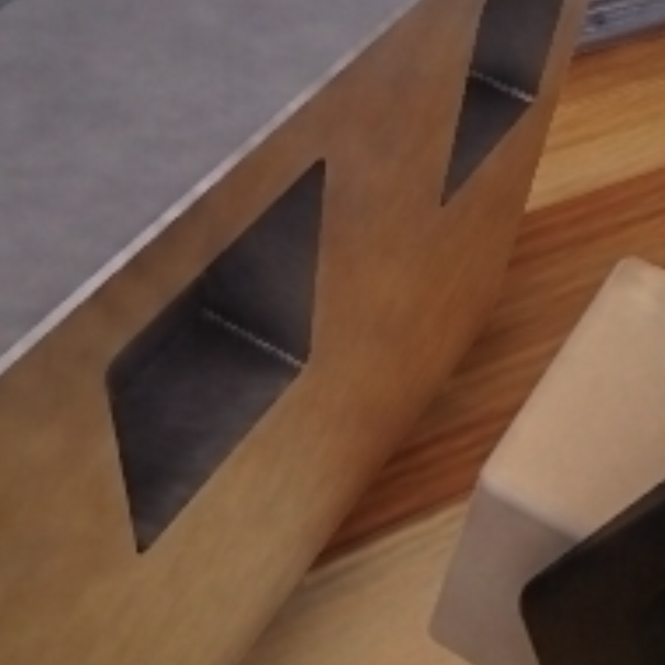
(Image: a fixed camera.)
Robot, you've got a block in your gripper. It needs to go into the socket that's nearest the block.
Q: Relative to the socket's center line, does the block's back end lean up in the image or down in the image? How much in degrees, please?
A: 0°

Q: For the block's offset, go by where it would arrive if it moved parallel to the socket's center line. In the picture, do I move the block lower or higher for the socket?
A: Move it lower in the picture.

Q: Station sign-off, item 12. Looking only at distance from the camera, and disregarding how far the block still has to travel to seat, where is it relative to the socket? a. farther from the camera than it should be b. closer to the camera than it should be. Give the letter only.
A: a

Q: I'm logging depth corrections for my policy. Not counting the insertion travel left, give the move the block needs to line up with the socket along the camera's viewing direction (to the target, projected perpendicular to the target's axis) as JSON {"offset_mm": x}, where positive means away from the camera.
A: {"offset_mm": -5.1}
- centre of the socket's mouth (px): [229, 364]
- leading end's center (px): [518, 449]
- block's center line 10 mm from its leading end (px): [615, 500]
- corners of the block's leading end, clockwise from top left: [627, 243], [546, 435], [418, 639], [475, 471]
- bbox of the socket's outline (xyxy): [102, 150, 327, 560]
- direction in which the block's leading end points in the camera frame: [-0.85, -0.46, 0.26]
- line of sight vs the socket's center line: 68°
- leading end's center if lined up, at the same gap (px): [482, 506]
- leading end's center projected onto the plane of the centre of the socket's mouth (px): [275, 318]
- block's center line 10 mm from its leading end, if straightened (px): [615, 501]
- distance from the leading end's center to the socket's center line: 8.0 mm
